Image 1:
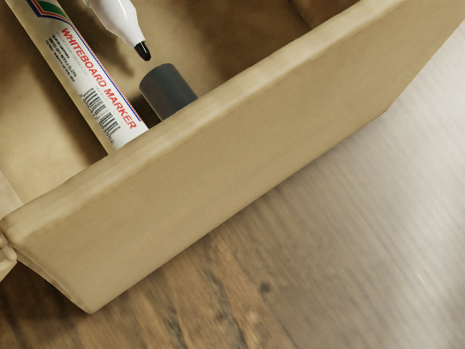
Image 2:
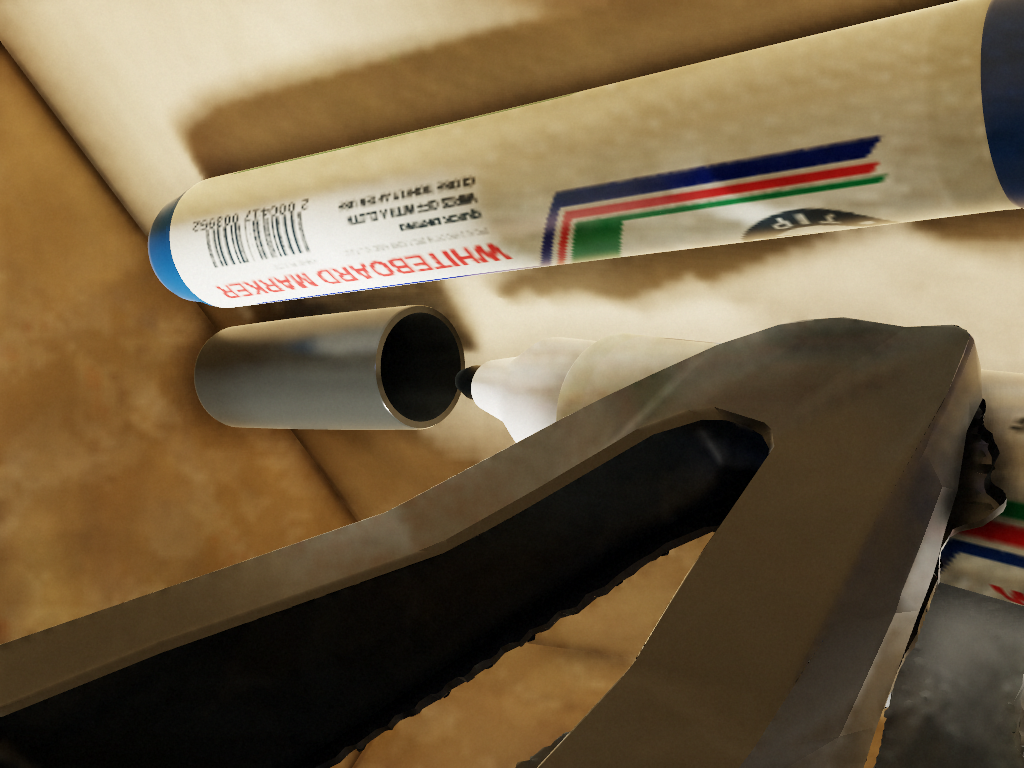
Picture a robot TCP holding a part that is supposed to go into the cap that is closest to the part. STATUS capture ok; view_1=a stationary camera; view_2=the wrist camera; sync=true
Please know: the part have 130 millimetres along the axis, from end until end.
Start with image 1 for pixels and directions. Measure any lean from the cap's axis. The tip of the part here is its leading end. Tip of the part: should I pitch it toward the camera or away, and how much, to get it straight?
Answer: Toward, 15°

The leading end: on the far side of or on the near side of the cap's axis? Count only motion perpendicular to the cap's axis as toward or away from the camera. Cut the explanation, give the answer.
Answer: Near side

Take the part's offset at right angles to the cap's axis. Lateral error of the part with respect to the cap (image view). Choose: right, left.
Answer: Right

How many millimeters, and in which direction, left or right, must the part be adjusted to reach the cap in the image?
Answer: 1.7 mm, left

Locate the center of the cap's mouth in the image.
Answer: [156, 78]

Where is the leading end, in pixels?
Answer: [149, 60]

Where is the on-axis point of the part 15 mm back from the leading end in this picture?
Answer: [125, 25]

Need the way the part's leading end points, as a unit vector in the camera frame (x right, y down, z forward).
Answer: [0.57, 0.82, 0.04]

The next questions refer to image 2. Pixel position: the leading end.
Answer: [461, 379]

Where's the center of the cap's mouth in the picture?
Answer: [421, 366]

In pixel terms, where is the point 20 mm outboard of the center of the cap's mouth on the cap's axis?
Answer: [549, 359]

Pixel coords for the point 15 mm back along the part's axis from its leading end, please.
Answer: [538, 394]

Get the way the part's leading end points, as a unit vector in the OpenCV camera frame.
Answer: [-0.59, -0.11, 0.80]

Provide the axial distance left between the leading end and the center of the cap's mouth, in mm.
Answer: 6.6

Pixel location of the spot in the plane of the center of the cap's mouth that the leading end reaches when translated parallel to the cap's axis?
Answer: [422, 381]

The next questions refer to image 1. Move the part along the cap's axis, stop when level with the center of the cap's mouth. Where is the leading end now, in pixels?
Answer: [159, 74]
